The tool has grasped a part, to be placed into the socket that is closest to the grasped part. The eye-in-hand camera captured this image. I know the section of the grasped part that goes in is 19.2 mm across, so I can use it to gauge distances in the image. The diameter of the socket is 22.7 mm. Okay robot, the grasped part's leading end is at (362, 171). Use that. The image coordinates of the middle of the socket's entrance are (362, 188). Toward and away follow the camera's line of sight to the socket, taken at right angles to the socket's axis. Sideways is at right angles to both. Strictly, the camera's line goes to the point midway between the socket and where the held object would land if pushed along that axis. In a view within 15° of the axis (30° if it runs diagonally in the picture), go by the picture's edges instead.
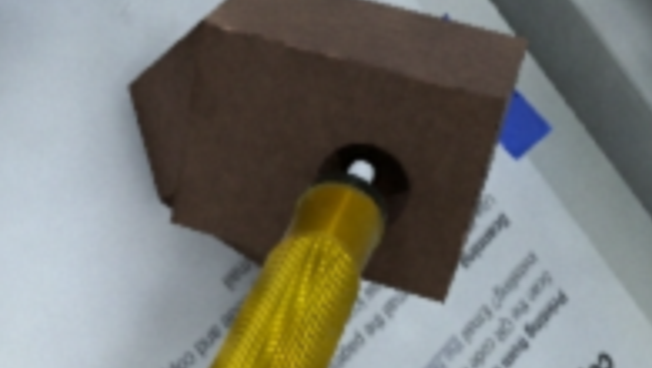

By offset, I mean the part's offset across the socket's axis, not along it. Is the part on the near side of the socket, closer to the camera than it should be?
Yes
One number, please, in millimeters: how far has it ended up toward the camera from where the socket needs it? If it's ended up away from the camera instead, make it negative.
+8 mm
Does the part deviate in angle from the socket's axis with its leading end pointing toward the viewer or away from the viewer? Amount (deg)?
Toward, 6 degrees
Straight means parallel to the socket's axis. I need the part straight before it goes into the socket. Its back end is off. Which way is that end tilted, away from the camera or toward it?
Away from the camera.
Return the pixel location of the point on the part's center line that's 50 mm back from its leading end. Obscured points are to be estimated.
(306, 289)
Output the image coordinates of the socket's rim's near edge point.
(384, 149)
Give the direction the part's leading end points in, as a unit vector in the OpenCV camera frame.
[0.33, -0.59, 0.74]
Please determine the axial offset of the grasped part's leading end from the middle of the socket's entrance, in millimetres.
10 mm
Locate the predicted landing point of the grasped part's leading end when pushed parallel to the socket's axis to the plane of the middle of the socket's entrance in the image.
(370, 155)
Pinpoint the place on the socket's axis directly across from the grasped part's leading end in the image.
(353, 204)
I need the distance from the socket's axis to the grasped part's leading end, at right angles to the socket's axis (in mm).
9 mm
